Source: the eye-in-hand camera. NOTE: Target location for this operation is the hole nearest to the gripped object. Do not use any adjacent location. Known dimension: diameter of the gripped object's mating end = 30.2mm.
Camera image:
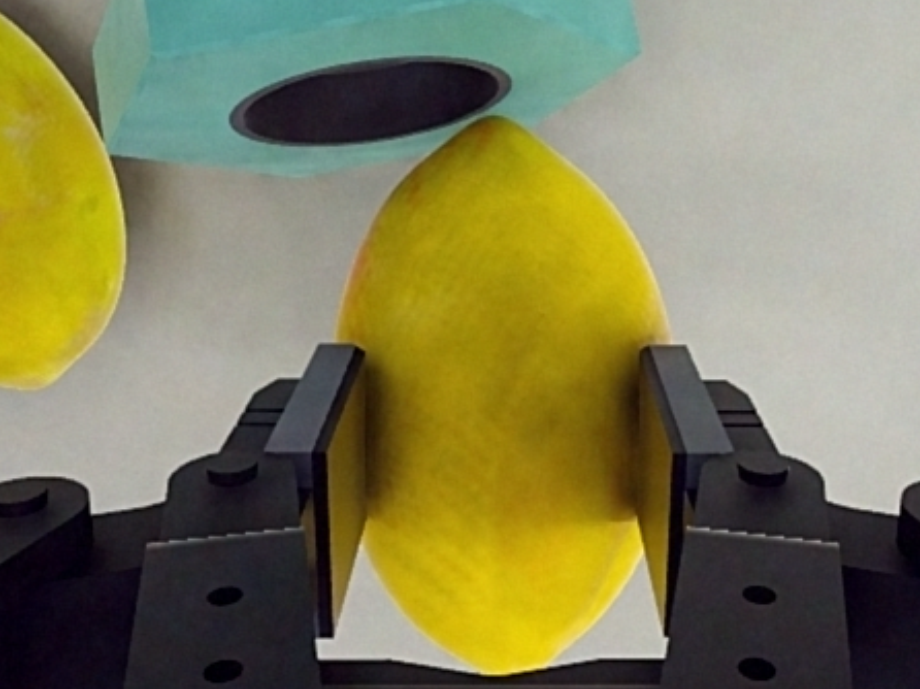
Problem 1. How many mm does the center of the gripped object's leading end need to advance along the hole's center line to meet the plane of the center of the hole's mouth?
3.3 mm
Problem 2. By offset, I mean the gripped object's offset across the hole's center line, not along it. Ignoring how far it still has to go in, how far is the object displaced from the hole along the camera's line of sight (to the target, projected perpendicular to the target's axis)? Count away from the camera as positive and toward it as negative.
+2.9 mm
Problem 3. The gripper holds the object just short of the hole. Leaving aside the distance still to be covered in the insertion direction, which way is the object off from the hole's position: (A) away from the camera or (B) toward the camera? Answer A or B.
A
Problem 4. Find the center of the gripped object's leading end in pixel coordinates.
[492, 115]
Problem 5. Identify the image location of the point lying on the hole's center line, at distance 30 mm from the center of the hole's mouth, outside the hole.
[408, 315]
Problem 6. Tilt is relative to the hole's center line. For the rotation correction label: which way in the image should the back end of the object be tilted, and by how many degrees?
Right, 8°
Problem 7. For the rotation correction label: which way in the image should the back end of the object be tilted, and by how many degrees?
Right, 8°
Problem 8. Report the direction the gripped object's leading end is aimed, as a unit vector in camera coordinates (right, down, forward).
[-0.03, -1.00, -0.02]
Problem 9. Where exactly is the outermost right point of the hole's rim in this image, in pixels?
[499, 85]
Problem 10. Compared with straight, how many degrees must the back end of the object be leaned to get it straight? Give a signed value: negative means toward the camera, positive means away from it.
-10°
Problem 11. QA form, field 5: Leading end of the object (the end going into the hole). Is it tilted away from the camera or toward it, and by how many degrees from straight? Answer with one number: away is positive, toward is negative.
-10°
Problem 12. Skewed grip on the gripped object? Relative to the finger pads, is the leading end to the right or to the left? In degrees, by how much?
left, 2 degrees
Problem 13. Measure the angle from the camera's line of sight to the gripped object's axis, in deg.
84 degrees
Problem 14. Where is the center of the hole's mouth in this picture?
[373, 105]
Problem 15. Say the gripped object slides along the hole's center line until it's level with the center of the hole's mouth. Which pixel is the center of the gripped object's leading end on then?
[488, 93]
